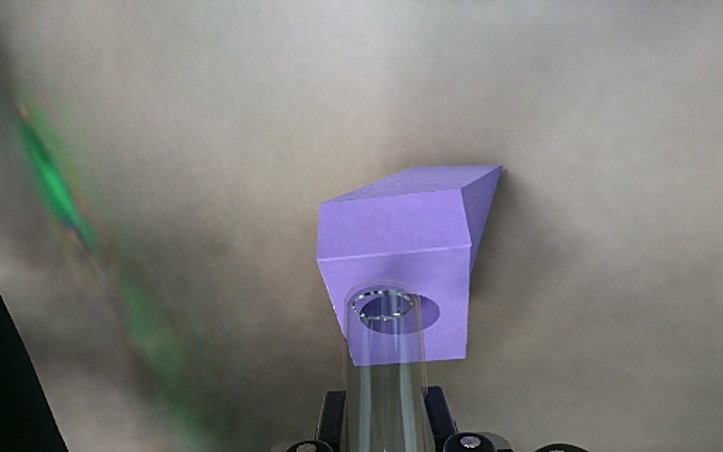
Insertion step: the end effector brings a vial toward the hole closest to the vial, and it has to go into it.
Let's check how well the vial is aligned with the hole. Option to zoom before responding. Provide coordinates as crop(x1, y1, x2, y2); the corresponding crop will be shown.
crop(250, 122, 580, 452)
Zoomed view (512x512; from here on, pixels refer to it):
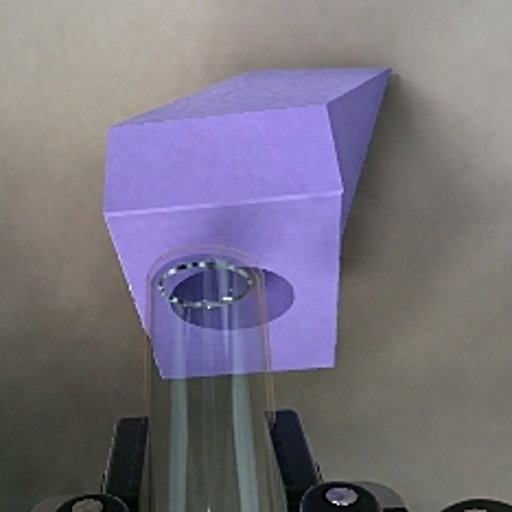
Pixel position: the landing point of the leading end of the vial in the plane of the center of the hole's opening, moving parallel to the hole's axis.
[204, 264]
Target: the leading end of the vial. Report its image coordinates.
[204, 269]
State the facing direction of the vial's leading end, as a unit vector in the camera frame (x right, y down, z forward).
[0.00, -0.81, 0.58]
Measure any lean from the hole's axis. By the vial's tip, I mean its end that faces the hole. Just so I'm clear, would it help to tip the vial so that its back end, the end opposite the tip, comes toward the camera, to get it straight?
Yes
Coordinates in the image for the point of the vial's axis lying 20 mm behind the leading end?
[207, 353]
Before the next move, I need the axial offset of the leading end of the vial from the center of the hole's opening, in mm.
1
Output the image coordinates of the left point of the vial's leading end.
[148, 271]
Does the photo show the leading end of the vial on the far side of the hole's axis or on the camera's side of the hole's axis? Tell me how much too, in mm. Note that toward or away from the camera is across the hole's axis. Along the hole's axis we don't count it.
17 mm to the camera's side
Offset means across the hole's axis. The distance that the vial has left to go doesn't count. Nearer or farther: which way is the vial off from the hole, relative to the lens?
Nearer
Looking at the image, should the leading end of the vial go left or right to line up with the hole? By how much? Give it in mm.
6 mm right
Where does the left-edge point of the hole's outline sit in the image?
[169, 303]
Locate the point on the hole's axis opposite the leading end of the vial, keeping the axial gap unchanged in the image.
[232, 304]
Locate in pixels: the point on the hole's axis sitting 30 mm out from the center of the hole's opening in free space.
[240, 419]
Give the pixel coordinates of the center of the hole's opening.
[232, 300]
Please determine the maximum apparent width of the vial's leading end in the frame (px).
112
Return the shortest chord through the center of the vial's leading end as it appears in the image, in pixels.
53
